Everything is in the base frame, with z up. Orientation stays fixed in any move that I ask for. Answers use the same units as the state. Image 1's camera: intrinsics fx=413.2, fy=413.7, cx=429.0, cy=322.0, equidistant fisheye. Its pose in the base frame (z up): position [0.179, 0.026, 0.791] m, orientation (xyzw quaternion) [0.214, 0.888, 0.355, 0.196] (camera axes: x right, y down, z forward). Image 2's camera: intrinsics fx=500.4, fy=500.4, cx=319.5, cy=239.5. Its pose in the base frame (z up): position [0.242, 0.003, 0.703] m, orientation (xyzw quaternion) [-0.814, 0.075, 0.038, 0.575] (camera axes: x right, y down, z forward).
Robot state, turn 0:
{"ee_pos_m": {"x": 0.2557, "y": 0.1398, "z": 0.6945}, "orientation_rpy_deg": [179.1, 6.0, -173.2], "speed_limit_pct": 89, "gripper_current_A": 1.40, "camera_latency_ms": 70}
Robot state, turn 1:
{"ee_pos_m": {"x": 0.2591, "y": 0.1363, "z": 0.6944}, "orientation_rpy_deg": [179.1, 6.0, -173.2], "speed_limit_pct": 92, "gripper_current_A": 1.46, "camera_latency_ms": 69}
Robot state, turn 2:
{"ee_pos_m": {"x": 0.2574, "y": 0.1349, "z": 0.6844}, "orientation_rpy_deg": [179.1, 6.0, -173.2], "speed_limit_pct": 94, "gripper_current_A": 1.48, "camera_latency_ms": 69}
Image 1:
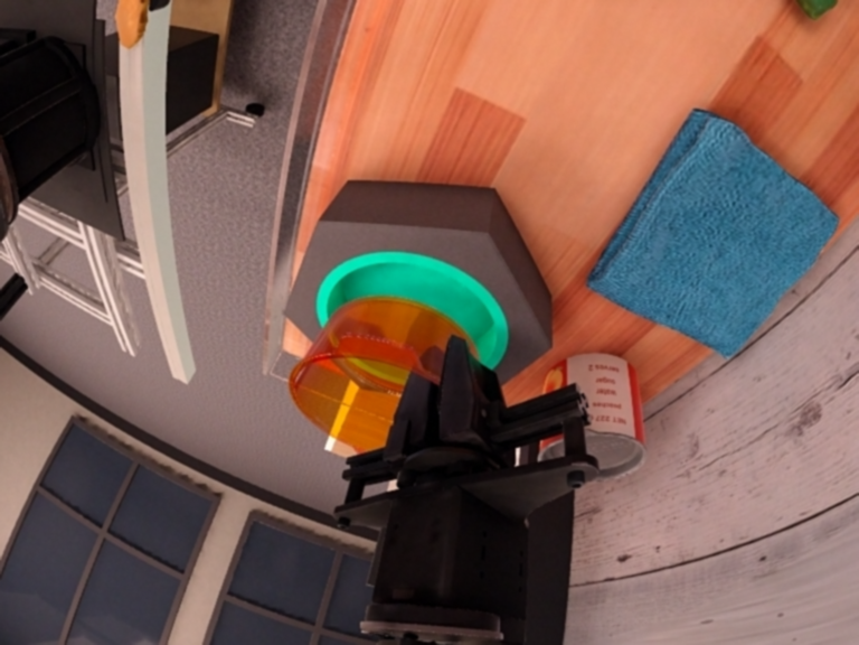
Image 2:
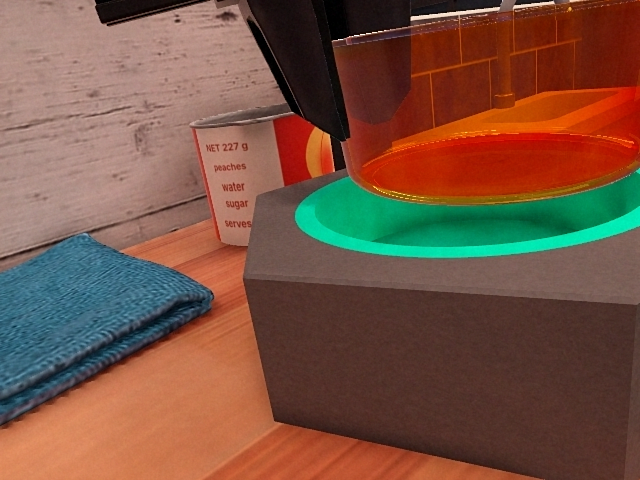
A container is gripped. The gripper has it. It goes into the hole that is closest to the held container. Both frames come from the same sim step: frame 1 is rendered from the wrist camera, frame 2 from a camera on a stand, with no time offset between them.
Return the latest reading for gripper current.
1.48 A
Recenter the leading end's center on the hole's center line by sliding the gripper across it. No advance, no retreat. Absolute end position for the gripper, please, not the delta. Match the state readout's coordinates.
{"x": 0.2485, "y": 0.1265, "z": 0.6844}
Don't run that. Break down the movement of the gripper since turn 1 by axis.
{"x": -0.0017, "y": -0.0014, "z": -0.0100}
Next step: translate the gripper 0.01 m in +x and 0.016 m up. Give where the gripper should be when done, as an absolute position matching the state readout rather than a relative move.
{"x": 0.2674, "y": 0.1349, "z": 0.7004}
